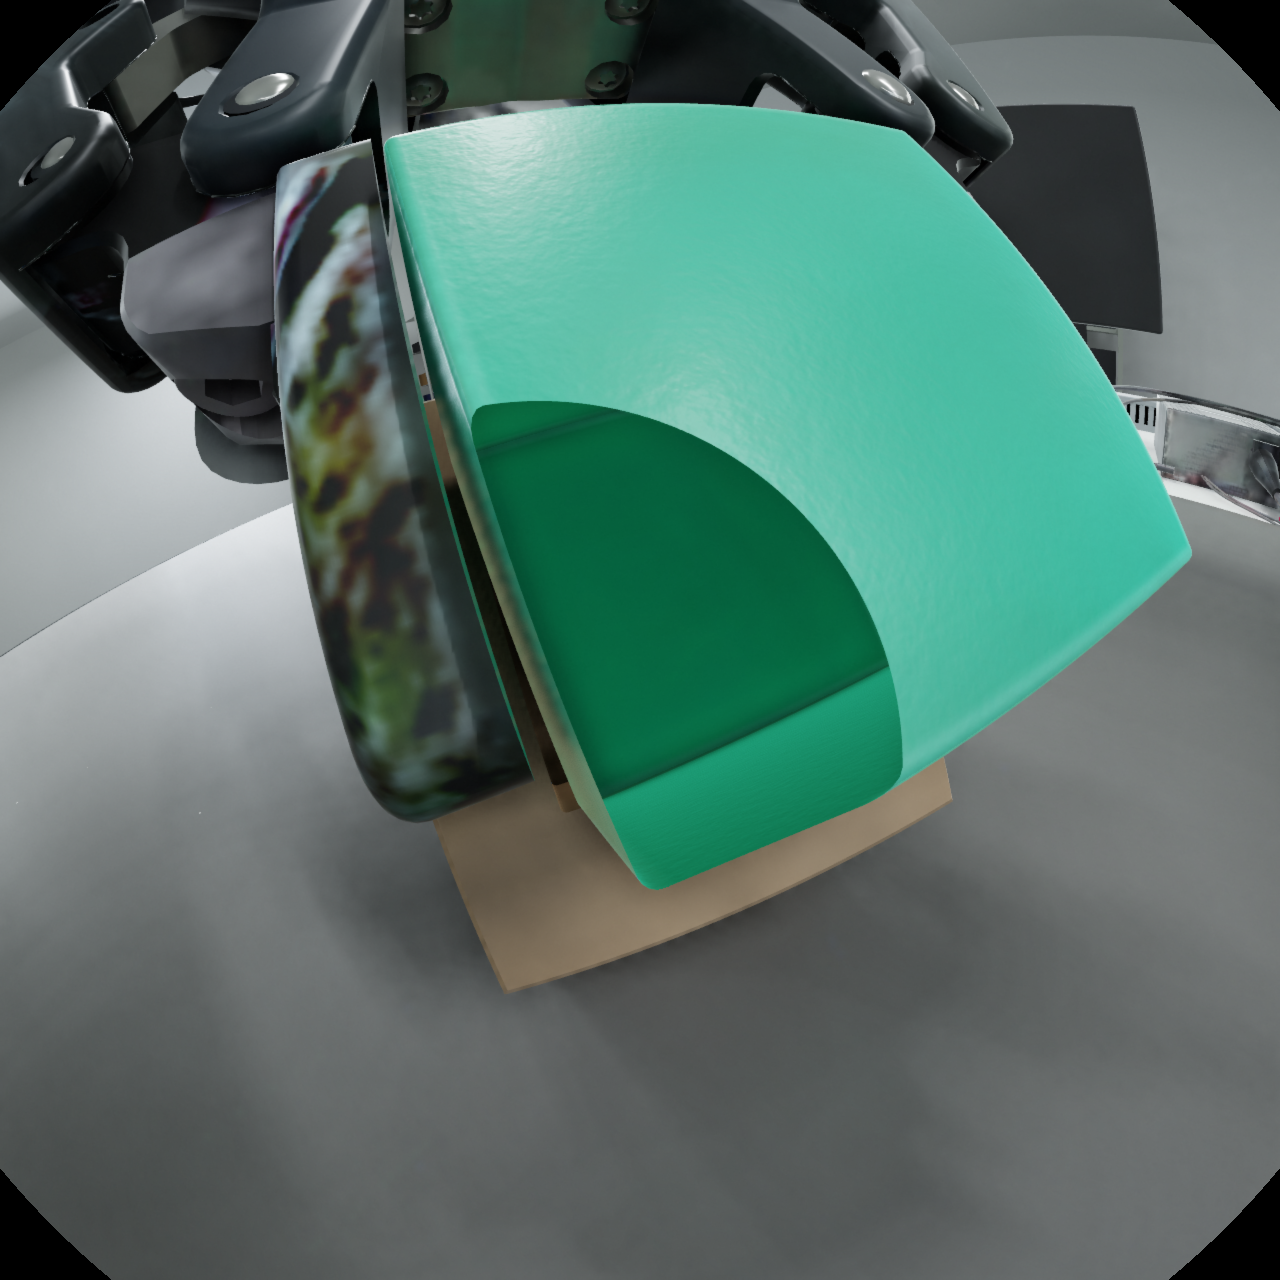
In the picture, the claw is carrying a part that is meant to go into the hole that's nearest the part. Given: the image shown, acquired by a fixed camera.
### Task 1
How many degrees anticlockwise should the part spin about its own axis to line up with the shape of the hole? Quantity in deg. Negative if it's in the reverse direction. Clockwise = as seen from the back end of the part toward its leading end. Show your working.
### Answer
Across its leading end, its midline runs from (614, 411) to (756, 730)
Matched to the hole, that would run from (625, 409) to (745, 735)
So it's rolled about 4° anticlockwise
Answer: -4

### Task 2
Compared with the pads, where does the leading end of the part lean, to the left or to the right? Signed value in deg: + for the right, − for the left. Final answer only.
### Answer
3

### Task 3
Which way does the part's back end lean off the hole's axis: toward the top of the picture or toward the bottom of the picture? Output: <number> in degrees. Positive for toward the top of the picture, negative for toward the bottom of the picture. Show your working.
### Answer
Leading end at (682, 559)
20 mm back along its center line: (756, 454)
If it were straight, that would be at (769, 487)
The difference has a component of 32.3 px toward the top of the picture
At about 14.55 px/mm, that's 32.3 / 14.55 = 2.2 mm
Its back end leans asin(2.2 / 20) = 6° that way, so its leading end points toward the bottom of the picture
Answer: 6

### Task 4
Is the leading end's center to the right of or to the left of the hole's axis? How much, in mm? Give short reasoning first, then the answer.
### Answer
Leading end at (682, 559), hole at (677, 588)
Gap along the axis ≈ 4.3 mm
Pushed straight in, it lands at (671, 569)
Its miss has a component of 6.1 px to the left
Scale that way ≈ 9.5 px/mm
Offset = 6.1 / 9.5 = 0.6 mm
Answer: 0.6 mm left

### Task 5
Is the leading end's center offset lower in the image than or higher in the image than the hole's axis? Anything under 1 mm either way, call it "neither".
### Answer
Higher

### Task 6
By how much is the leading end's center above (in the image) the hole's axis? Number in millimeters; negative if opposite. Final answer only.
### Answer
2.0

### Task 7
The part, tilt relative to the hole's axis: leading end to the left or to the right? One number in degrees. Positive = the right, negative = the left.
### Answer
2

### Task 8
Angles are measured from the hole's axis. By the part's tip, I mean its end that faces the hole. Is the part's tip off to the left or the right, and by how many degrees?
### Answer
The right, 2°

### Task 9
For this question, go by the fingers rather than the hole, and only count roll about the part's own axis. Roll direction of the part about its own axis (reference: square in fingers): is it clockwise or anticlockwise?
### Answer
Anticlockwise
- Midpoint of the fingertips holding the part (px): (821, 661)
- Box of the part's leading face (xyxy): [450, 380, 895, 808]
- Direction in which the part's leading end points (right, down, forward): [-0.17, 0.21, 0.96]
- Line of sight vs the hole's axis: 19°
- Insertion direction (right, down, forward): [-0.20, 0.09, 0.97]
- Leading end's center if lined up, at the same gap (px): (689, 580)
